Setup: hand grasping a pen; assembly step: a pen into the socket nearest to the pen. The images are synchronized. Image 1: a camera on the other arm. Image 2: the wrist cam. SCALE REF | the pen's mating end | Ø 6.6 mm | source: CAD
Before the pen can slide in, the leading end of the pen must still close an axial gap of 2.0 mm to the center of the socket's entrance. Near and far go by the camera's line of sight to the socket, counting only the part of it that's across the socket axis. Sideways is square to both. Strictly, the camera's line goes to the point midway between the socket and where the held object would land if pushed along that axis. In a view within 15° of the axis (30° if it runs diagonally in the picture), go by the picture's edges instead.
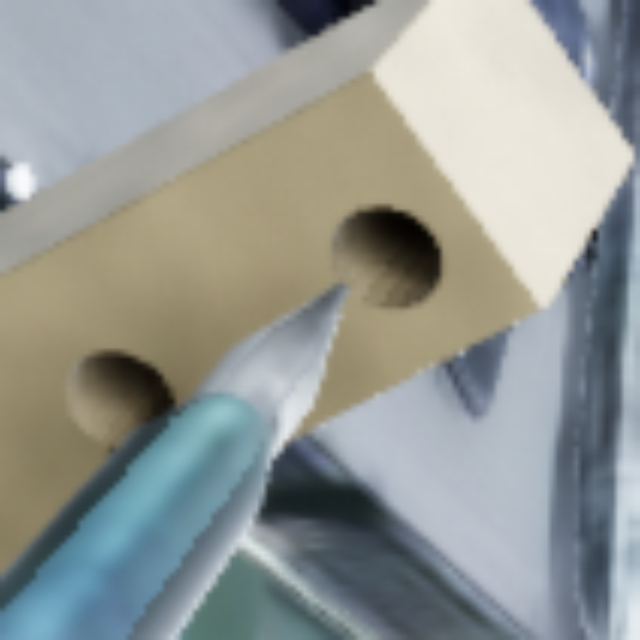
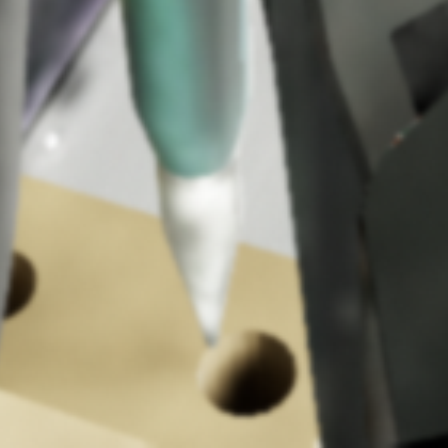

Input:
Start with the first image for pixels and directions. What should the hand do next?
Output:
Shift the pen 1 mm to the right and 3 mm toward the viewer. Then slide it straight in.
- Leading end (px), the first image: (341, 288)
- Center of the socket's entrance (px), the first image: (386, 258)
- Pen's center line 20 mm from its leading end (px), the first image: (238, 418)
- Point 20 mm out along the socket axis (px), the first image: (293, 383)
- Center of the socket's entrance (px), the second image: (247, 372)
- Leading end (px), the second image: (211, 343)
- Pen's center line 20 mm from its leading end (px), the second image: (198, 169)
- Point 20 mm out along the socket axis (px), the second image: (239, 202)
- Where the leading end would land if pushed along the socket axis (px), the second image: (212, 359)
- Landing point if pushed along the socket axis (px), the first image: (350, 276)
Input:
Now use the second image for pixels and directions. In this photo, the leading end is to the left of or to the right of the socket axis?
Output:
Left
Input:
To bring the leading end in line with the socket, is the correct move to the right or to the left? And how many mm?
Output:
3 mm right
